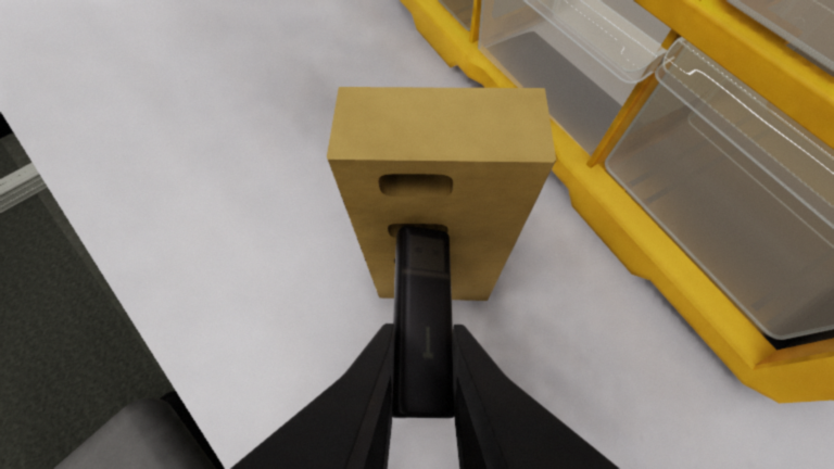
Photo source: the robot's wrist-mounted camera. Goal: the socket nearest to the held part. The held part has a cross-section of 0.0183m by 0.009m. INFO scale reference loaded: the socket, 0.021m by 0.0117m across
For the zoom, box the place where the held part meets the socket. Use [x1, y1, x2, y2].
[260, 160, 540, 440]
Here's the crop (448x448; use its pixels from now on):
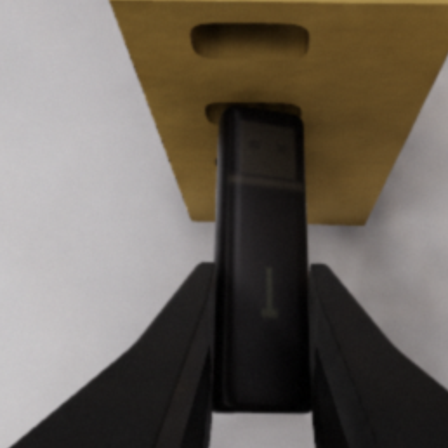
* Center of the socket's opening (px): [253, 115]
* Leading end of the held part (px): [261, 116]
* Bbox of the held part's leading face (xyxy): [218, 102, 303, 129]
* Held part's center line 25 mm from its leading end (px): [261, 227]
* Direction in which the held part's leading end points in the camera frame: [0.01, -0.89, 0.46]
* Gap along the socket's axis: 0 mm
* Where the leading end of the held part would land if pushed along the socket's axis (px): [261, 114]
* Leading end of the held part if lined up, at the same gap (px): [253, 116]
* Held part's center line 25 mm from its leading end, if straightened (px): [257, 228]
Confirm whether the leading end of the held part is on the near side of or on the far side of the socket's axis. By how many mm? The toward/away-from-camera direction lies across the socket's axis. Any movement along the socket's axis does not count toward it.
0 mm
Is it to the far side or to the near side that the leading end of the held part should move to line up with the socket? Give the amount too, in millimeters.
0 mm
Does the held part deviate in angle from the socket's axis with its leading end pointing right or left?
Left
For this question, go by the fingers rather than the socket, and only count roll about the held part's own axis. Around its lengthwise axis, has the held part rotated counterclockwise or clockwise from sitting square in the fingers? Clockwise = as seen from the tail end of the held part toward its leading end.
Clockwise
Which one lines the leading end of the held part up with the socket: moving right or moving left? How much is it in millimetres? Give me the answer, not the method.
Left, 2 mm
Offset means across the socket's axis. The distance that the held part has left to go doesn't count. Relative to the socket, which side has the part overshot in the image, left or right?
Right
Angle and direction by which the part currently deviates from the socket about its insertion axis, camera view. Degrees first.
21° clockwise
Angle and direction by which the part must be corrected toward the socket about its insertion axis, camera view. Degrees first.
21° counterclockwise
